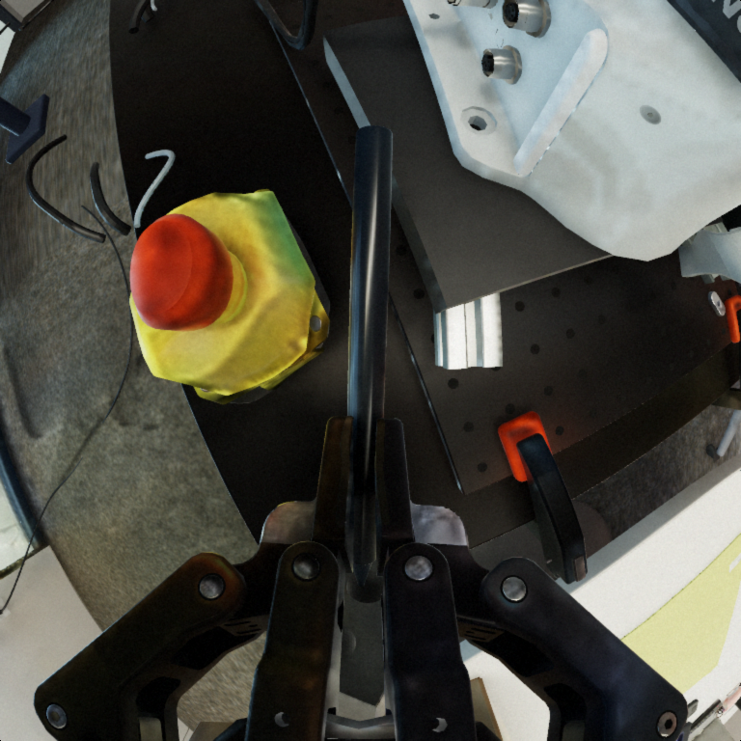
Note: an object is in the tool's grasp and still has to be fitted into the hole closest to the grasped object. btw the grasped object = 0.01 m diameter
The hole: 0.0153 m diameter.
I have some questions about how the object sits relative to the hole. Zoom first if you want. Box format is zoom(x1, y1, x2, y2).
zoom(300, 520, 420, 640)
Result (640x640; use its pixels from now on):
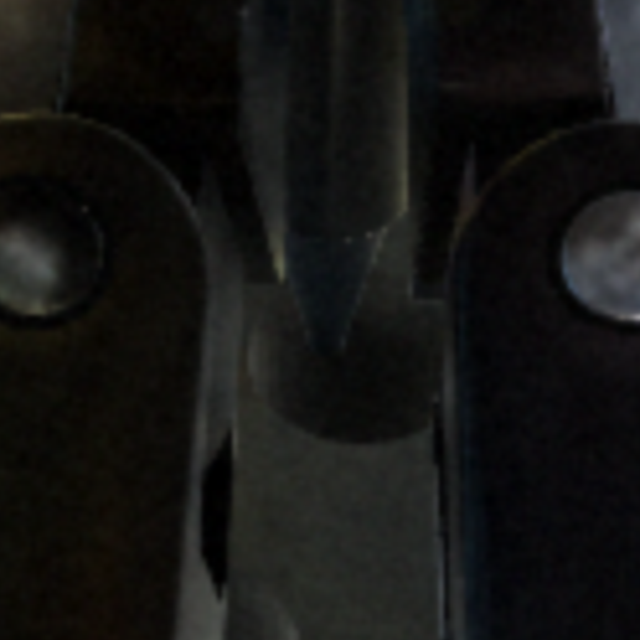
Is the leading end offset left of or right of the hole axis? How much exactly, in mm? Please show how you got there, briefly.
Leading end at x=325, y=348, hole at x=361, y=353
Gap along the axis ≈ 3.1 mm
Pushed straight in, it lands at x=325, y=373
Its miss has a component of 35.2 px left
Scale that way ≈ 14.85 px/mm
Offset = 35.2 / 14.85 = 2.4 mm
=> left, 2.4 mm
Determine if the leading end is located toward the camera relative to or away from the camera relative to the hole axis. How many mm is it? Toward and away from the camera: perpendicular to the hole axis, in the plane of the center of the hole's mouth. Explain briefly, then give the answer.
Leading end at x=325, y=348, hole at x=361, y=353
Gap along the axis ≈ 3.1 mm
Pushed straight in, it lands at x=325, y=373
Its miss has a component of 21.0 px toward the camera
Scale that way ≈ 11.5 px/mm
Offset = 21.0 / 11.5 = 1.8 mm
=> toward, 1.8 mm
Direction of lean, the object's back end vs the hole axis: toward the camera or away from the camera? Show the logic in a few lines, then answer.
Leading end at x=325, y=348
20 mm back along its center line: x=331, y=125
If it were straight, that would be at x=327, y=162
The difference has a component of 40.3 px away from the camera
At about 12.08 px/mm, that's 40.3 / 12.08 = 3.3 mm
Its back end leans asin(3.3 / 20) = 9° that way, so its leading end points toward the camera
=> away
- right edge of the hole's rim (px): x=474, y=354
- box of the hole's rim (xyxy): [248, 268, 474, 443]
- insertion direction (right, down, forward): [-0.02, 0.93, 0.36]
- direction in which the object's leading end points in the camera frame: [-0.03, 0.98, 0.20]
